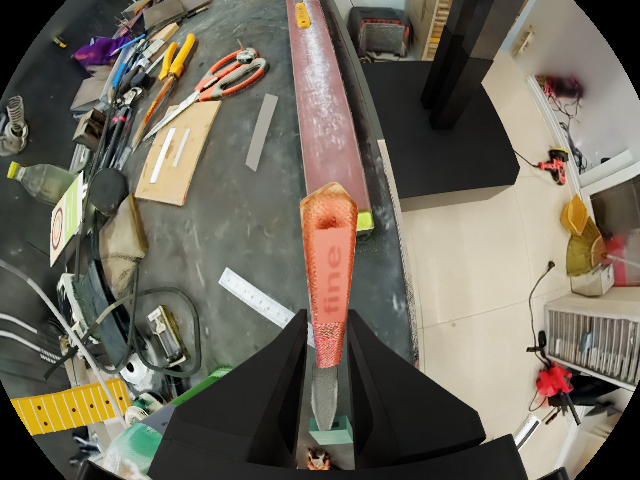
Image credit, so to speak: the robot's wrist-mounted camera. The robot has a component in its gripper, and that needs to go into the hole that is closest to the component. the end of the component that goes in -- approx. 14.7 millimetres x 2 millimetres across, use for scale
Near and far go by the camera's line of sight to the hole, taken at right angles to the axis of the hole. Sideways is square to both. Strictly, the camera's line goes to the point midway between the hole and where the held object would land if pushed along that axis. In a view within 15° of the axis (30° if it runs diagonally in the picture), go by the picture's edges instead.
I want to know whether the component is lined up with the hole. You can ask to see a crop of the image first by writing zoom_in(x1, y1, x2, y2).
zoom_in(270, 380, 370, 480)
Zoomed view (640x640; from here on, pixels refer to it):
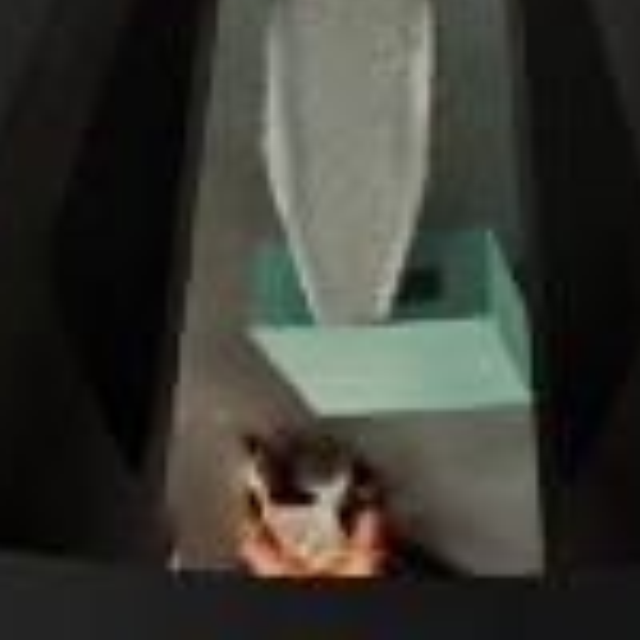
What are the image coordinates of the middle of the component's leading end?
[351, 320]
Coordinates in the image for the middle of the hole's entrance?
[375, 288]
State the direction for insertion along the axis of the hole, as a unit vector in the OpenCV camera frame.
[0.23, 0.90, 0.38]
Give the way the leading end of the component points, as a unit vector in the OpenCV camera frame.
[0.01, 0.93, 0.38]
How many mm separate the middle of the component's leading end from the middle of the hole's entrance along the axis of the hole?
4.3 mm
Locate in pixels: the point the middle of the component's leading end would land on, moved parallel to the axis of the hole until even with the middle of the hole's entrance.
[358, 330]
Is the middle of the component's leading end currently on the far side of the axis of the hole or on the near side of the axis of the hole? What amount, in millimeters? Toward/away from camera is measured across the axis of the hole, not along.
Near side, 4.6 mm
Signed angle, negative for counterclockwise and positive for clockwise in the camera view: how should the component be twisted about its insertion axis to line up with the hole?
12°
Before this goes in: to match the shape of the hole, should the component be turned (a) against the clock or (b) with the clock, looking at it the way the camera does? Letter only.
b
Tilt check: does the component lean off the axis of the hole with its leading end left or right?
Left
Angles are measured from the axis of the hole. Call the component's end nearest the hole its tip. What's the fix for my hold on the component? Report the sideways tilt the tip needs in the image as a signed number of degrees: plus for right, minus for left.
12°
